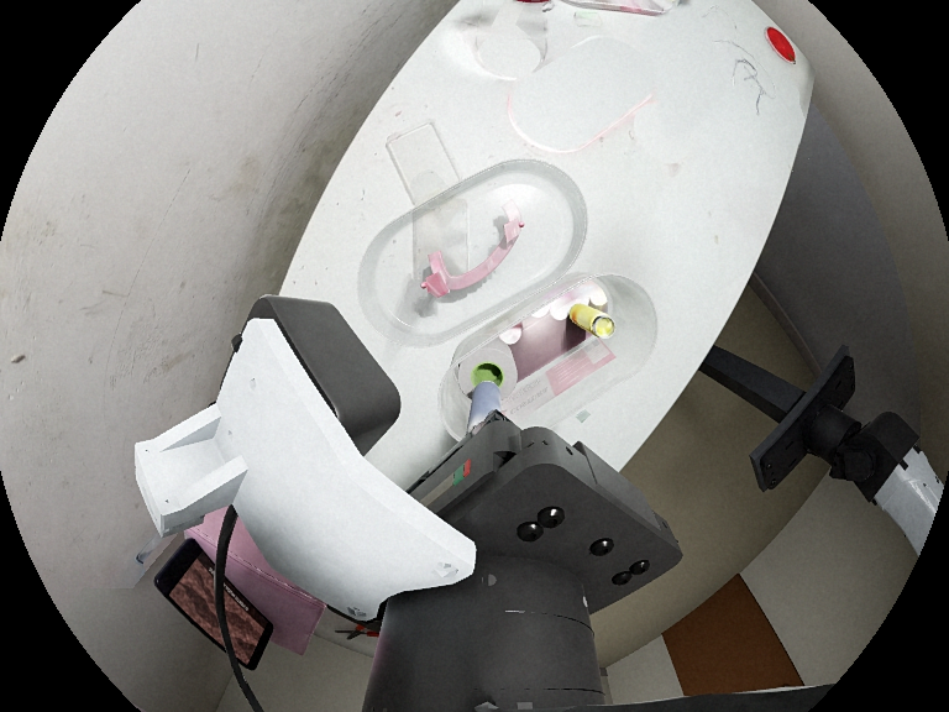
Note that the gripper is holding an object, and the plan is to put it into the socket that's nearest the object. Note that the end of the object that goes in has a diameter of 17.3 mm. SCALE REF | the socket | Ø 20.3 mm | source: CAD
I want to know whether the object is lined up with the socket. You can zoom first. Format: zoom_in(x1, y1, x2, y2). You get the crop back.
zoom_in(440, 300, 570, 430)
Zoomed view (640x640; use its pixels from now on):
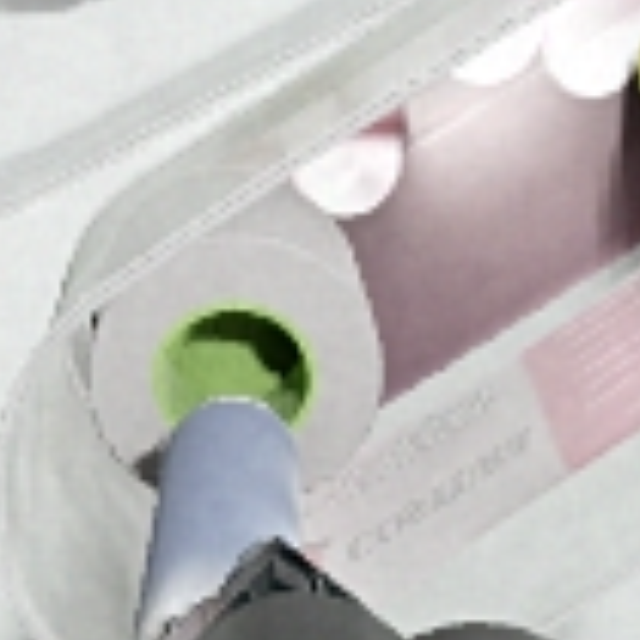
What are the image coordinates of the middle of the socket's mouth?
x=235, y=379
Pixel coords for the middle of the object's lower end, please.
x=233, y=445
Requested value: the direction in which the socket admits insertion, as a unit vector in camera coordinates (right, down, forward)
[0.02, -0.30, 0.96]
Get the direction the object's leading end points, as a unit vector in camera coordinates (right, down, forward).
[0.08, -0.29, 0.95]
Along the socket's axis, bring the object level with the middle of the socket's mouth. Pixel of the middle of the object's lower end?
x=231, y=403
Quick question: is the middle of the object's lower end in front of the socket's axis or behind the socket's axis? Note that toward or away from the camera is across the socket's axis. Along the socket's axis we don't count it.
behind
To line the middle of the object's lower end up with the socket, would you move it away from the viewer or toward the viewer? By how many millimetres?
toward, 3.5 mm
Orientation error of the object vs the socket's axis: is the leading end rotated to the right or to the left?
right
